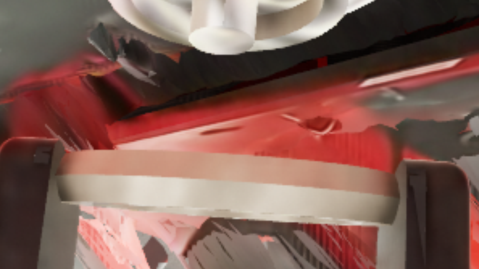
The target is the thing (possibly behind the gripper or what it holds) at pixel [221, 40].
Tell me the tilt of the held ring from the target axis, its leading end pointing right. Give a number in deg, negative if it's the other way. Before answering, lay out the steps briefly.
Leading end at (227, 167)
10 mm back along its center line: (221, 252)
If it were straight, that would be at (220, 249)
The difference has a component of 1.6 px right
At about 8.72 px/mm, that's 1.6 / 8.72 = 0.2 mm
Its back end leans asin(0.2 / 10) = 1° that way, so its leading end points left
So: -1

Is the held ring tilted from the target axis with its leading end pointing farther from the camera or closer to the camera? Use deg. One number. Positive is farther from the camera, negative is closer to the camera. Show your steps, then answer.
If it were straight, the held ring would be seen about 72° from end-on
It's seen about 86° from end-on
Its back end leans 86 - 72 = 14° farther from the camera, so its leading end points closer to the camera
So: -14
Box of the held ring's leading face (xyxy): [57, 148, 403, 181]
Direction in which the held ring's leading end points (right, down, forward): [0.07, -1.00, 0.06]
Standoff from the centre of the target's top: 16.4 mm
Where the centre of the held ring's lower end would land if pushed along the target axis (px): (238, 40)
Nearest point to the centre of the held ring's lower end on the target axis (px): (210, 167)
